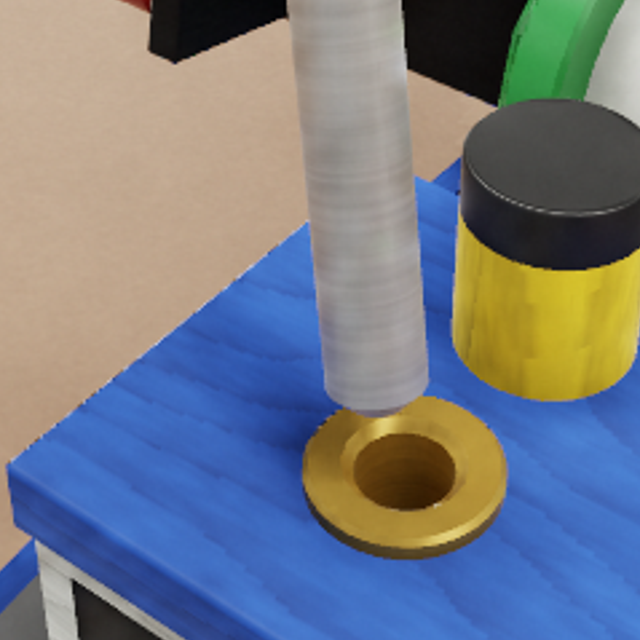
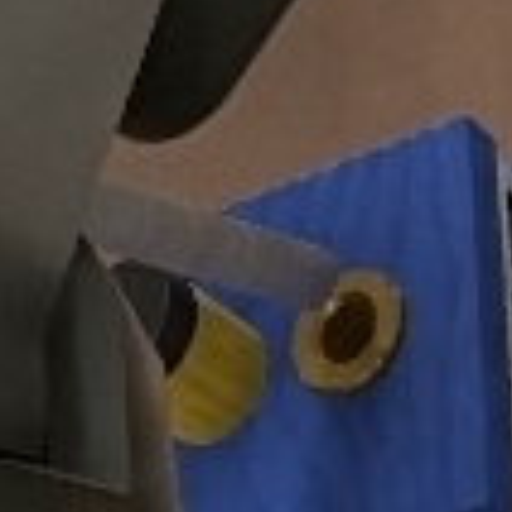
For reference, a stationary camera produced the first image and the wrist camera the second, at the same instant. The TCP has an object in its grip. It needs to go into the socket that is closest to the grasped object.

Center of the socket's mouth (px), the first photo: (404, 462)
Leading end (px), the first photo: (378, 402)
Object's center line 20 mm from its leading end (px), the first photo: (358, 167)
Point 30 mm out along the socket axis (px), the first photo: (415, 174)
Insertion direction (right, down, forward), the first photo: [-0.02, 0.82, 0.57]
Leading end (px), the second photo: (323, 282)
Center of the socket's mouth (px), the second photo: (343, 329)
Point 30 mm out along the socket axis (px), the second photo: (201, 222)
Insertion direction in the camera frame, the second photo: [0.58, 0.59, 0.56]
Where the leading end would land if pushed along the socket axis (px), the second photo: (370, 318)
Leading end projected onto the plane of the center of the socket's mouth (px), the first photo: (376, 494)
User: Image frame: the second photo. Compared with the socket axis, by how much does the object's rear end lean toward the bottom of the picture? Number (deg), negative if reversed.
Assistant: 14
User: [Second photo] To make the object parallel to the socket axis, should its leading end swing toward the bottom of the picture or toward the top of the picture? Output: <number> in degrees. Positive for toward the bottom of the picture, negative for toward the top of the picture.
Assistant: 14
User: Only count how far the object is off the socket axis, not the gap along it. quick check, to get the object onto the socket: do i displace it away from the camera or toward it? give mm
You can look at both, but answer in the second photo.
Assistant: away from the camera, 2.8 mm
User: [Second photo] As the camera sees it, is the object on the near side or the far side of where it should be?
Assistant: the near side
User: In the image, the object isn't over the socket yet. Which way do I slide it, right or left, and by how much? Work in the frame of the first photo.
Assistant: Right, 2.2 mm
